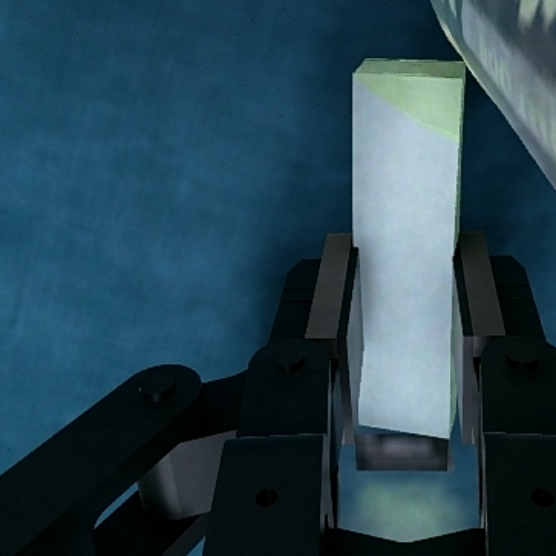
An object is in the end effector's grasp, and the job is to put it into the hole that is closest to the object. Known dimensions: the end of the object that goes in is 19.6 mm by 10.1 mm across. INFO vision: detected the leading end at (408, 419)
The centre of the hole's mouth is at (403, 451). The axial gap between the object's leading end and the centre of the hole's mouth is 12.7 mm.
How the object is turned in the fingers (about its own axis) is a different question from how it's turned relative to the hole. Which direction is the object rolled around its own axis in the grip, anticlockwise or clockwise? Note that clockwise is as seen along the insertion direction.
Clockwise
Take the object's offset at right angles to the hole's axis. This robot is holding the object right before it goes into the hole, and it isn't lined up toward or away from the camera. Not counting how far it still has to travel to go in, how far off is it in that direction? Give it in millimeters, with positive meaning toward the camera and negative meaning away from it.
+5.1 mm
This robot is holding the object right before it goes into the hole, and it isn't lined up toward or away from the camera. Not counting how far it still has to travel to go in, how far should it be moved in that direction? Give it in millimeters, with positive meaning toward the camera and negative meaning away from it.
-5.1 mm
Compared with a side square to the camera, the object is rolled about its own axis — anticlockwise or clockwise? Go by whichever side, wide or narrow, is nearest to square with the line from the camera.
Clockwise
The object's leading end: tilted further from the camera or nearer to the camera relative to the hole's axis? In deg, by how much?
0 degrees
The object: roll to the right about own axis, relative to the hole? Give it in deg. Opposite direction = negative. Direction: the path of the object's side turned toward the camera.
-15
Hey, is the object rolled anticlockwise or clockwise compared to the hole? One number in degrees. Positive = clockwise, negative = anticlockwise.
15
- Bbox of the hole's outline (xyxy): [353, 434, 454, 471]
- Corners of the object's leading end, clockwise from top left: (370, 399), (457, 412), (449, 441), (357, 425)
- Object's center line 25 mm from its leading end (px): (408, 315)
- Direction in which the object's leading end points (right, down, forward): [0.01, 0.93, 0.36]
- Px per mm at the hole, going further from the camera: 3.0
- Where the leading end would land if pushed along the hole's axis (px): (407, 467)
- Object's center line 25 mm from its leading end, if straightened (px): (409, 316)
